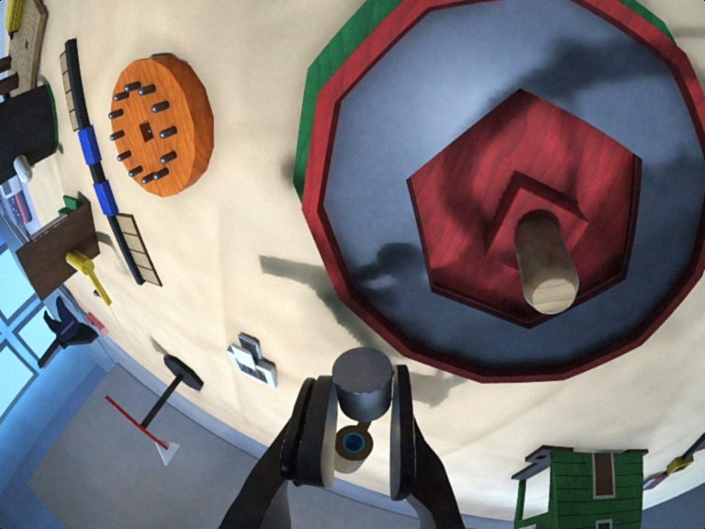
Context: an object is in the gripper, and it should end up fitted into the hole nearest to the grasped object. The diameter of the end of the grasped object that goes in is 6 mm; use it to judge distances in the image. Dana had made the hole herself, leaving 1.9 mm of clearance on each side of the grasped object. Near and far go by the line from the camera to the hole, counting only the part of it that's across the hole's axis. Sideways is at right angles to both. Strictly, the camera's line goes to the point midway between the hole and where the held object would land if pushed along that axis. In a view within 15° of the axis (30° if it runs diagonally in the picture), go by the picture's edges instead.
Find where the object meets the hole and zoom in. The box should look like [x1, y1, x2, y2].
[310, 390, 430, 510]
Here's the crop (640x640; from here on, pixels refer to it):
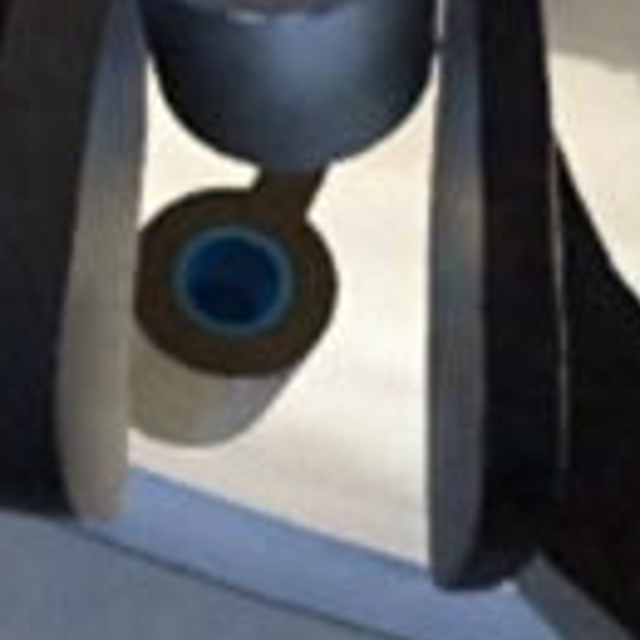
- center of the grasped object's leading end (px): (305, 160)
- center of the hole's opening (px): (233, 280)
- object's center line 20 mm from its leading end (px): (292, 31)
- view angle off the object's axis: 27 degrees
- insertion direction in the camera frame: [-0.13, 0.76, 0.63]
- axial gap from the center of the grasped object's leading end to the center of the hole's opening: 39.4 mm
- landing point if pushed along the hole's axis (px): (236, 294)
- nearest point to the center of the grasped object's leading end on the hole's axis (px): (300, 143)
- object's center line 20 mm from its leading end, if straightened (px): (355, 59)

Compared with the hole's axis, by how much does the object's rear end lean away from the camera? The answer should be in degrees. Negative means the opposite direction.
1

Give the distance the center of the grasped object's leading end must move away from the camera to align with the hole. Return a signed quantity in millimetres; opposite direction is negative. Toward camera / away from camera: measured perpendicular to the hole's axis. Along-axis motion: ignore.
1.2

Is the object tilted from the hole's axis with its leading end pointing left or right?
right

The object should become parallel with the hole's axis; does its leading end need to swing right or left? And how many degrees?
left, 14 degrees
